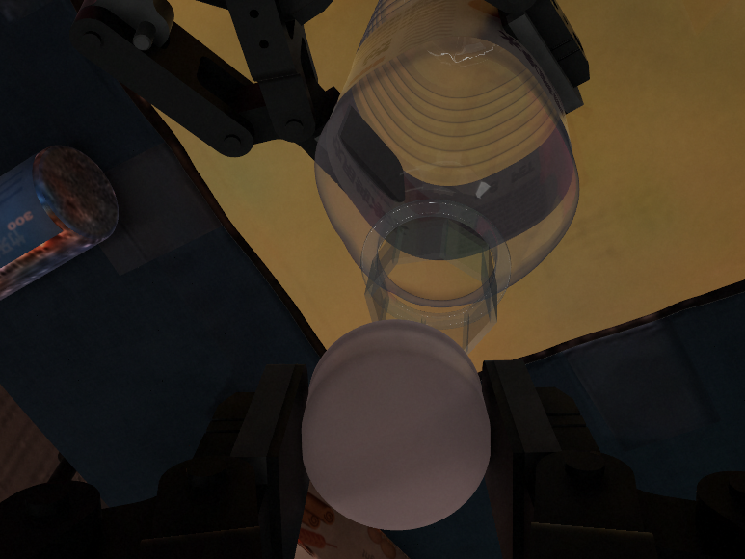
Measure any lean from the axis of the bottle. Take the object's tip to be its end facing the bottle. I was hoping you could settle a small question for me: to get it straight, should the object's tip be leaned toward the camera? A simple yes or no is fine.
Yes

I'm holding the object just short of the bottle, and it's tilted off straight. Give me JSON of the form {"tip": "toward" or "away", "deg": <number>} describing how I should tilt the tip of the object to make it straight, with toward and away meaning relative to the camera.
{"tip": "toward", "deg": 18}

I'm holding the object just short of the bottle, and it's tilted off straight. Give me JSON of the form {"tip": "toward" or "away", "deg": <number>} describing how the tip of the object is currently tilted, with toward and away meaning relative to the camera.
{"tip": "away", "deg": 18}

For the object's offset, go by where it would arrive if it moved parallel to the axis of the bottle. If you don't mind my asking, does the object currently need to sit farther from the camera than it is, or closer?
closer

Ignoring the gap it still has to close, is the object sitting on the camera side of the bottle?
No

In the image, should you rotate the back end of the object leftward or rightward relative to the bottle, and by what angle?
Leftward, 4°

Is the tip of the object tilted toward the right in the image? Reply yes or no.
no

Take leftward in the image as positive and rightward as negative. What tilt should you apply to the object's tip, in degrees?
-4°

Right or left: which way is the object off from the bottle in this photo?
It's off to the left.

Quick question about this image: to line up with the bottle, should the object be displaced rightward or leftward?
It should be displaced rightward.

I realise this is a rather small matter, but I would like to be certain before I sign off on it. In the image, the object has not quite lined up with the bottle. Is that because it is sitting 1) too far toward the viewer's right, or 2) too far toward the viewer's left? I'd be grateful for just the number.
2
